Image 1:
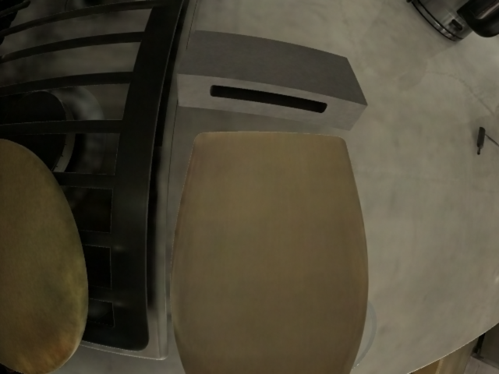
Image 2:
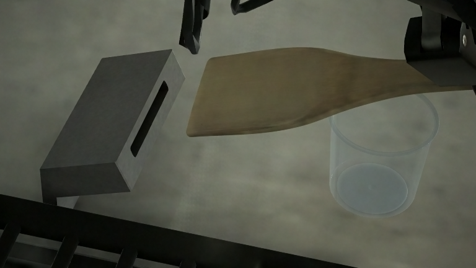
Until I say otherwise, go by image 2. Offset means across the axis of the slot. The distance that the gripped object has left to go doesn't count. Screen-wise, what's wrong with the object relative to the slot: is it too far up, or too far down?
It's too far up on the screen.
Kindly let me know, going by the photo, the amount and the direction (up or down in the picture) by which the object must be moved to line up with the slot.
Down, 9.5 mm
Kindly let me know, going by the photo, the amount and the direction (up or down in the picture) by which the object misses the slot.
Up, 9.5 mm
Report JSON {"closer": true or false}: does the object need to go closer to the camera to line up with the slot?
{"closer": false}
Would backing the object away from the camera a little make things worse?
No
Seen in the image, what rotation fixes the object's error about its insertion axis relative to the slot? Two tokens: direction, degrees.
clockwise 11
